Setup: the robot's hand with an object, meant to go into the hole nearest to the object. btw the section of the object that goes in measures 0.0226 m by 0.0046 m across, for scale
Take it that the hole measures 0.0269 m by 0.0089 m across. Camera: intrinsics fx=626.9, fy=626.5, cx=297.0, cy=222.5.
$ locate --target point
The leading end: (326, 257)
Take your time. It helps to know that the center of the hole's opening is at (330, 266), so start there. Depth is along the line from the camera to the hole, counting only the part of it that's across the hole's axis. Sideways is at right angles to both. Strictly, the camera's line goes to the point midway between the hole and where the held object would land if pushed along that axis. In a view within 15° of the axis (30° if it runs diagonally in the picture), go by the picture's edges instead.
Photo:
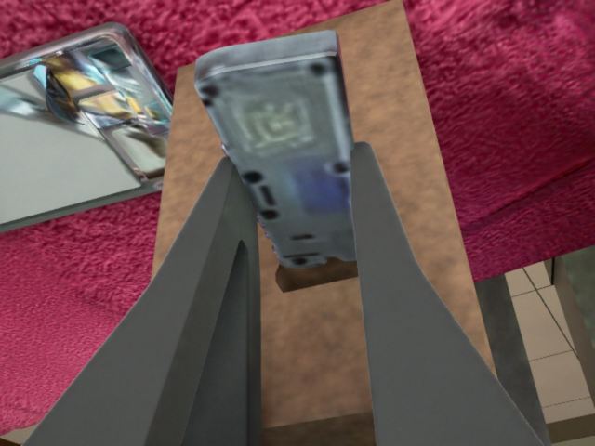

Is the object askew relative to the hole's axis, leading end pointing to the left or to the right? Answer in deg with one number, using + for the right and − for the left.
-5
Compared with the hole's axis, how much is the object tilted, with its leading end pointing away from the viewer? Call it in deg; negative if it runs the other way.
+10
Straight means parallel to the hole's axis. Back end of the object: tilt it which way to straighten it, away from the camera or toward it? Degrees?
Away from the camera, 10°
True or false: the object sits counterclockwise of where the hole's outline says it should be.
False.
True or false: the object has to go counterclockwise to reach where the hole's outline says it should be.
True.
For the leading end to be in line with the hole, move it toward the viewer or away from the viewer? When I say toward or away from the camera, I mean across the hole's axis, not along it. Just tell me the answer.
toward
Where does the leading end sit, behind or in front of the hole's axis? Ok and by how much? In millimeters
2 mm behind
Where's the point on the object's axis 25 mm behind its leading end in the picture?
(307, 201)
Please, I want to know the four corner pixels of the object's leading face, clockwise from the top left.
(287, 253), (365, 245), (366, 263), (287, 270)
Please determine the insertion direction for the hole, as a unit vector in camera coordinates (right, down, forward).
[0.32, 0.58, 0.75]
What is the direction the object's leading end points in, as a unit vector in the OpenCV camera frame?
[0.19, 0.49, 0.85]
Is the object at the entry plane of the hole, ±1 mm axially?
yes
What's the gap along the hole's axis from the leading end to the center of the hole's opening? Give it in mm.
1 mm
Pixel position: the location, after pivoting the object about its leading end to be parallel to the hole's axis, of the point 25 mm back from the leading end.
(290, 192)
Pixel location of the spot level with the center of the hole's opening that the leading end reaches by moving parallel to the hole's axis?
(327, 259)
